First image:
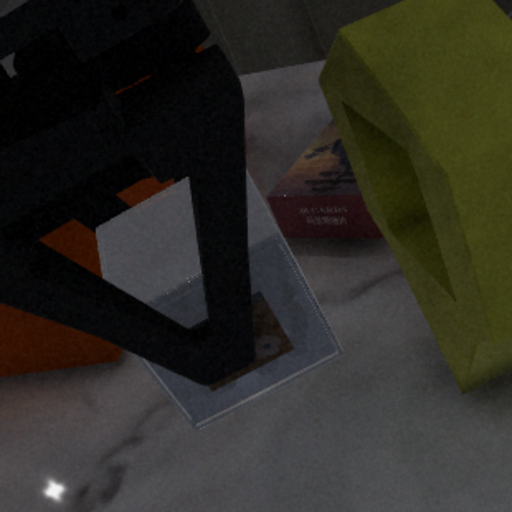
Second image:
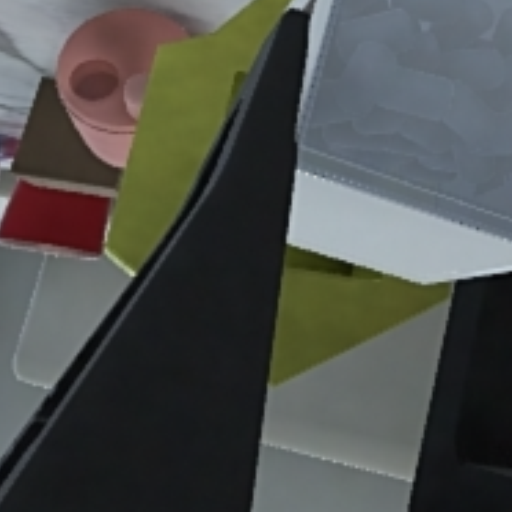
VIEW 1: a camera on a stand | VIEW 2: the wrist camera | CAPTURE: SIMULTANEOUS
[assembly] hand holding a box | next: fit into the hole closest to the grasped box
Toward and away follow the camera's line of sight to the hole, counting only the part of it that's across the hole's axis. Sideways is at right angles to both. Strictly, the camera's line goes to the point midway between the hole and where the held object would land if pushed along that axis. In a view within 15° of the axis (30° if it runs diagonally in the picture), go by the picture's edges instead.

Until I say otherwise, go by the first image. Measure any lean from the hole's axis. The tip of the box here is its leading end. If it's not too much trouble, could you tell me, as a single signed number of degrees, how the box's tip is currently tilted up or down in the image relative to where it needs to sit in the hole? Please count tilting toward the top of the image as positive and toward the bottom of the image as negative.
+1.6°
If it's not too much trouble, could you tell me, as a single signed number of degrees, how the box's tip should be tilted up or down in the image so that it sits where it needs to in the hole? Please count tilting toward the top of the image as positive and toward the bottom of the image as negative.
-1.6°
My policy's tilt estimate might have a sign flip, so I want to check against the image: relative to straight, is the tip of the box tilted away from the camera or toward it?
The tip is tilted toward the camera.
